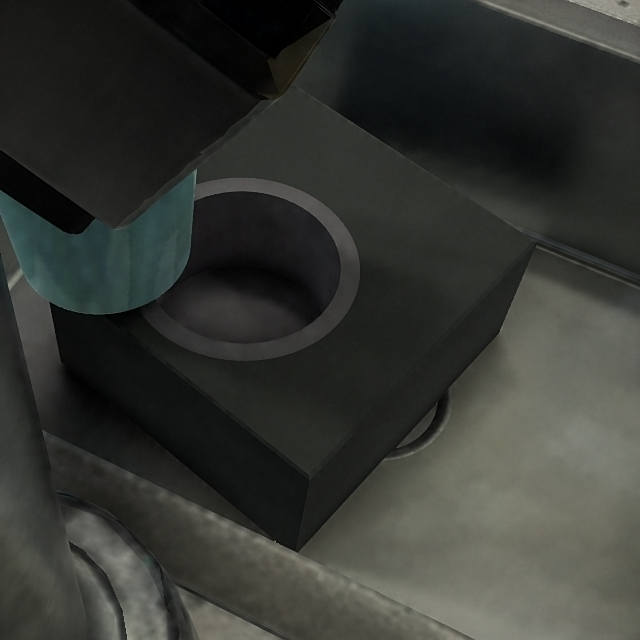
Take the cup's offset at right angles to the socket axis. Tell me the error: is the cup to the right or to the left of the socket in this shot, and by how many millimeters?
To the left, 32 millimeters
